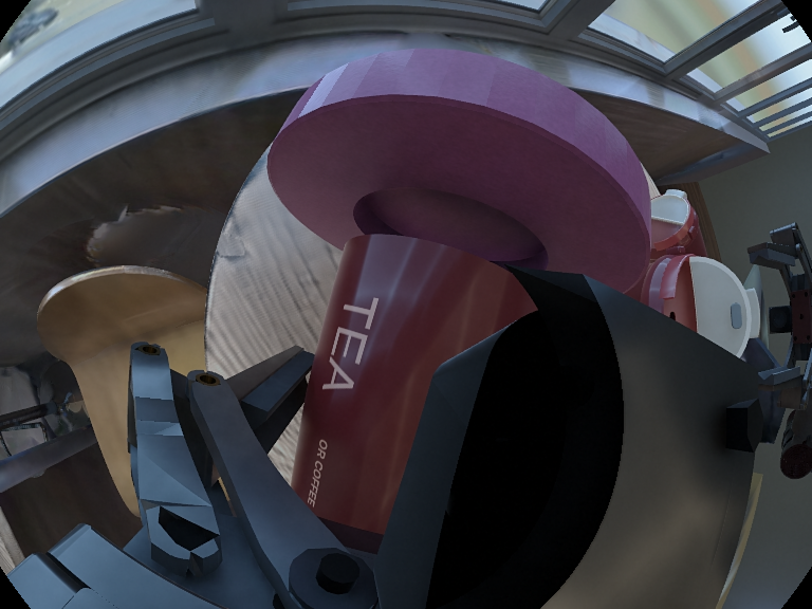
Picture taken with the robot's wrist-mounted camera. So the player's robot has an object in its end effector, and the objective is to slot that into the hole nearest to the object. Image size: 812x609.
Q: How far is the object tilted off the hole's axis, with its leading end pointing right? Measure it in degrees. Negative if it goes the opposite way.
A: 1
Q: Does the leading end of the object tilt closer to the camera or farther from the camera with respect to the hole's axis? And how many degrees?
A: 0 degrees
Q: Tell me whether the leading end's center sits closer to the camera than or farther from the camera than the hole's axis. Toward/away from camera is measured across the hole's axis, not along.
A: Closer
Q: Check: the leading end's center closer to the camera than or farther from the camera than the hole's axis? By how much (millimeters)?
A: Closer, 5.7 mm
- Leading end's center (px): (441, 283)
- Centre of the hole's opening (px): (448, 245)
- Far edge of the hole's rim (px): (440, 273)
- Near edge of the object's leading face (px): (452, 246)
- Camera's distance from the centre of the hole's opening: 14.8 cm
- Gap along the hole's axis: 19.3 mm
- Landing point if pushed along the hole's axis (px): (453, 241)
